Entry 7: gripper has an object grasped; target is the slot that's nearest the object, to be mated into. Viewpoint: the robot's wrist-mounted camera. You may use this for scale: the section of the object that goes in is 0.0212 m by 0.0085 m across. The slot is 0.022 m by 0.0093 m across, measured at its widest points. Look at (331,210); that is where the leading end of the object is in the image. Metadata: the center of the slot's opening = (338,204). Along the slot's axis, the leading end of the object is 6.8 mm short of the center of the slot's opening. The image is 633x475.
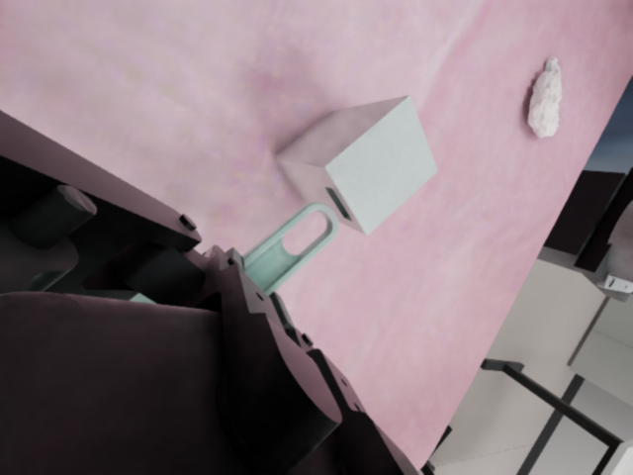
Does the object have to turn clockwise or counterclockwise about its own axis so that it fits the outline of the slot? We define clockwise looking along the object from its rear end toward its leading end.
clockwise

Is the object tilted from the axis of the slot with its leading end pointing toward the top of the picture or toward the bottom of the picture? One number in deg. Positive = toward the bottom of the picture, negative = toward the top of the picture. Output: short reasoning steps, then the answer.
Leading end at (331,210)
30 mm back along its center line: (284,251)
If it were straight, that would be at (284,251)
The difference has a component of 0.5 px toward the top of the picture
At about 2.13 px/mm, that's 0.5 / 2.13 = 0.2 mm
Its rear end leans asin(0.2 / 30) = 0° that way
Final answer: 0

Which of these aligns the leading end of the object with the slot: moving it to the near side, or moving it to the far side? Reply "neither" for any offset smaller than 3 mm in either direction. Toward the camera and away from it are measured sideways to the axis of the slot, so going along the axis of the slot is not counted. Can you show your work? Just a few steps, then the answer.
Leading end at (331,210), slot at (338,204)
Gap along the axis ≈ 6.8 mm
Pushed straight in, it lands at (341,201)
Its miss has a component of 3.9 px to the near side
Scale that way ≈ 0.57 px/mm
Offset = 3.9 / 0.57 = 6.8 mm
Final answer: far side

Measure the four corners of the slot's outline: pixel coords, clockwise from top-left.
(323,186), (332,188), (353,221), (344,217)

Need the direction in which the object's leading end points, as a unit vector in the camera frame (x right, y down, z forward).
[0.75, -0.65, 0.12]

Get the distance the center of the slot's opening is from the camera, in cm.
14.3 cm

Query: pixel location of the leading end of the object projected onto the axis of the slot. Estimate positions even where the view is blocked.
(328,212)
